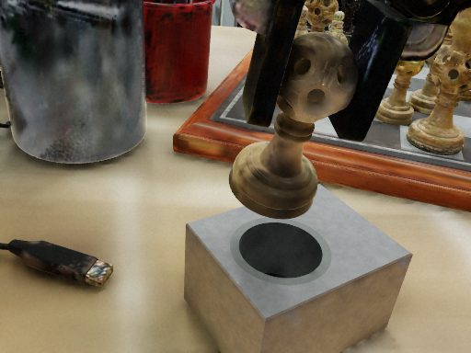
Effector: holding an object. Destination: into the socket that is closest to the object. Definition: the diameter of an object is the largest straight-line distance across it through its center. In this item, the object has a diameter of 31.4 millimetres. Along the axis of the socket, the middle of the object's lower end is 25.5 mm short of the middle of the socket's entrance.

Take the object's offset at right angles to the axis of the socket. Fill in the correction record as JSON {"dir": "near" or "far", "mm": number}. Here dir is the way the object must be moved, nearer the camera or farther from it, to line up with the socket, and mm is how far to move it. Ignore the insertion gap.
{"dir": "near", "mm": 2}
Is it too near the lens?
No
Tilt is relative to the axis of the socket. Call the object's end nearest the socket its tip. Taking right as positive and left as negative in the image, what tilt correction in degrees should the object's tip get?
10°
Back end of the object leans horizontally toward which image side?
Right
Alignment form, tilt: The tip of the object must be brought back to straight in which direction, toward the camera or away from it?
The tip must be brought back 9° toward the camera.
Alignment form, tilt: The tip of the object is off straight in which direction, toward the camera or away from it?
The tip is off straight by 9° away from the camera.
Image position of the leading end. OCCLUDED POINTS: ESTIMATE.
[271, 187]
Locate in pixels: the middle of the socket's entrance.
[280, 248]
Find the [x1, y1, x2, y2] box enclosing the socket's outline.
[238, 222, 322, 277]
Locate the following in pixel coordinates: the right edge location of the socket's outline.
[322, 255]
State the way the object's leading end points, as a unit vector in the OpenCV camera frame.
[-0.22, 0.72, 0.66]
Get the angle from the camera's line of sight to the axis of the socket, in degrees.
50 degrees
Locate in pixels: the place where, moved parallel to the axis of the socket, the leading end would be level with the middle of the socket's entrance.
[263, 242]
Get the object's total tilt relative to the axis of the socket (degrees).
13 degrees
